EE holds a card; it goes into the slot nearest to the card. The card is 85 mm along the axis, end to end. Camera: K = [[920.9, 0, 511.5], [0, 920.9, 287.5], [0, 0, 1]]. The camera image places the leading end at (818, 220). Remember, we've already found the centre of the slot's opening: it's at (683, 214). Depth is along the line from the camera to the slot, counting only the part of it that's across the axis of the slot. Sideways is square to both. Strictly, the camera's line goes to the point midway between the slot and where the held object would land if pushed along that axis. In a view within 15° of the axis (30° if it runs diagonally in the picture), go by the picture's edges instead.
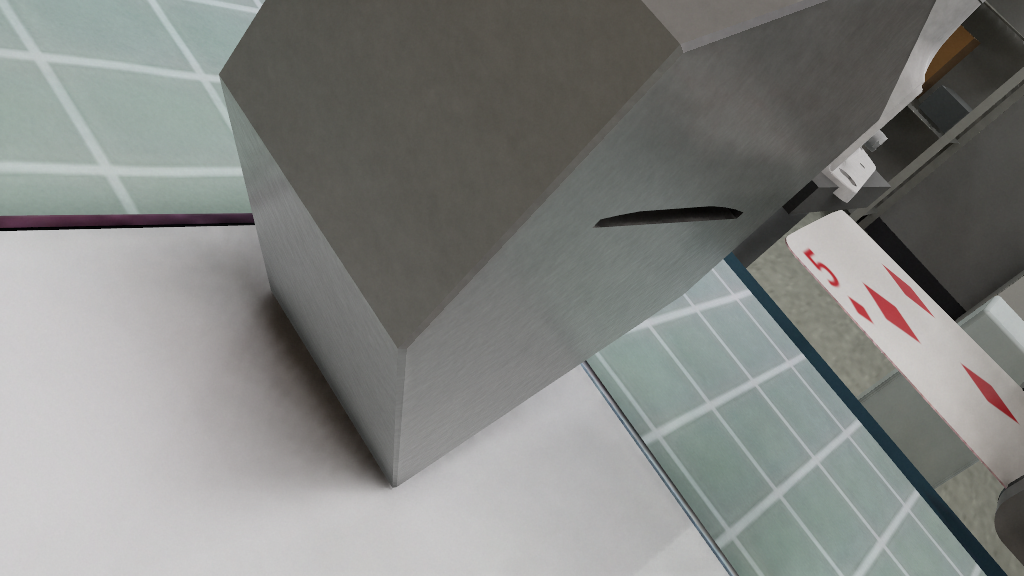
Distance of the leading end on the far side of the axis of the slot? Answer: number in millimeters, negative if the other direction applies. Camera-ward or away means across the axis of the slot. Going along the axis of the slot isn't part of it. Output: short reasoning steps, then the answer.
Leading end at (818, 220), slot at (683, 214)
Gap along the axis ≈ 11.3 mm
Pushed straight in, it lands at (779, 176)
Its miss has a component of 31.2 px further from the camera
Scale that way ≈ 1.34 px/mm
Offset = 31.2 / 1.34 = 23.3 mm
Final answer: 23.3
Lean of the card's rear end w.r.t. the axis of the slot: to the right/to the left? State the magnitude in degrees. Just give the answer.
3 degrees right
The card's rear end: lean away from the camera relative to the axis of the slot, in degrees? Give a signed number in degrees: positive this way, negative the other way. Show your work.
If it were straight, the card would be seen about 80° from end-on
It's seen about 86° from end-on
Its rear end leans 86 - 80 = 6° further from the camera, so its leading end points nearer to the camera
Final answer: 6
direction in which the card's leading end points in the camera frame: [-0.63, -0.75, 0.22]
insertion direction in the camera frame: [-0.56, -0.77, 0.31]
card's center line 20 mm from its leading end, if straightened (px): (890, 302)
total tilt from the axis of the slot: 7 degrees
